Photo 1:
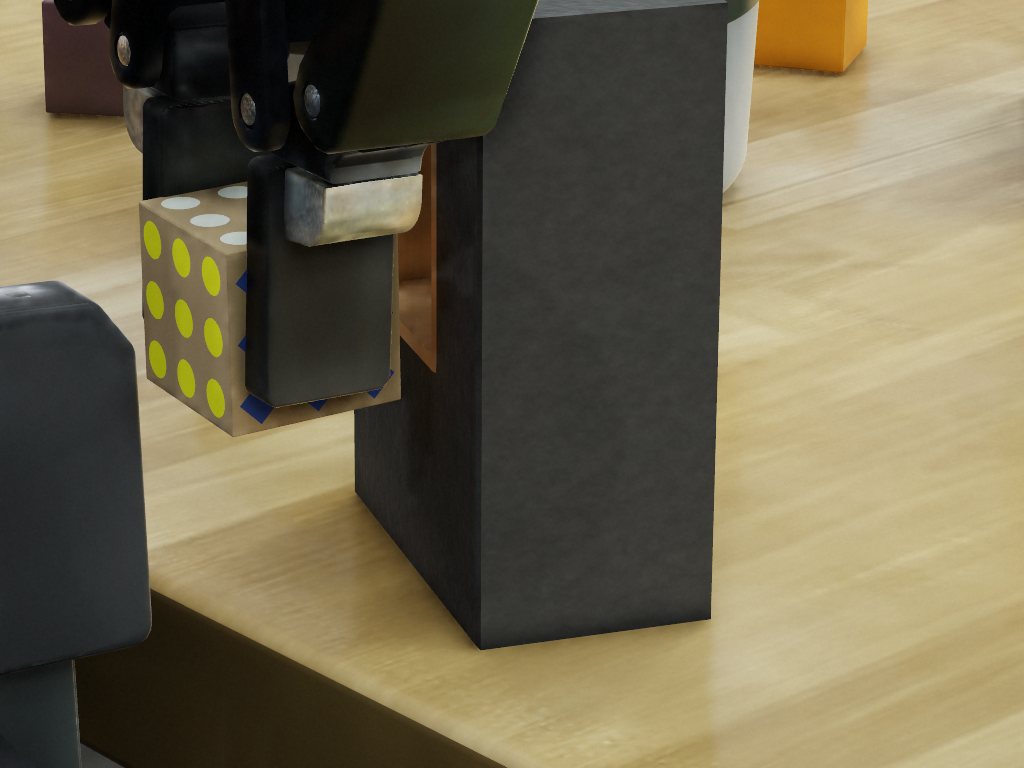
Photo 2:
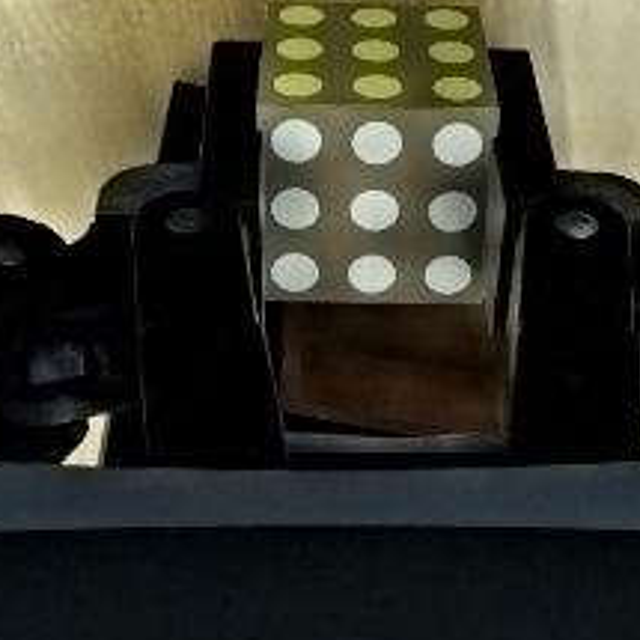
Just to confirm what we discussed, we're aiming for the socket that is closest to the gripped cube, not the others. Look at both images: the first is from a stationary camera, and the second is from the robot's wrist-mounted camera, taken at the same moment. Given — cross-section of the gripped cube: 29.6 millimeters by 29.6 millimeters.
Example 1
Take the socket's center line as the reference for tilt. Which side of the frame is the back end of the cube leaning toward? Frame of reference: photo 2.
Left
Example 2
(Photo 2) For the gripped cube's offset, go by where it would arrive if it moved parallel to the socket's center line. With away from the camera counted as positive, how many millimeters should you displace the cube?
-4.0 mm
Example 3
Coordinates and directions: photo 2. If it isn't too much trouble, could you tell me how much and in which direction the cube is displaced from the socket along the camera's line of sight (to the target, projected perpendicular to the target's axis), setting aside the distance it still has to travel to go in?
4.0 mm away from the camera
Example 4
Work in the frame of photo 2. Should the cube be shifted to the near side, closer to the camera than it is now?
Yes
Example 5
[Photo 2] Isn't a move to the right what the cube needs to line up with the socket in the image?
Yes
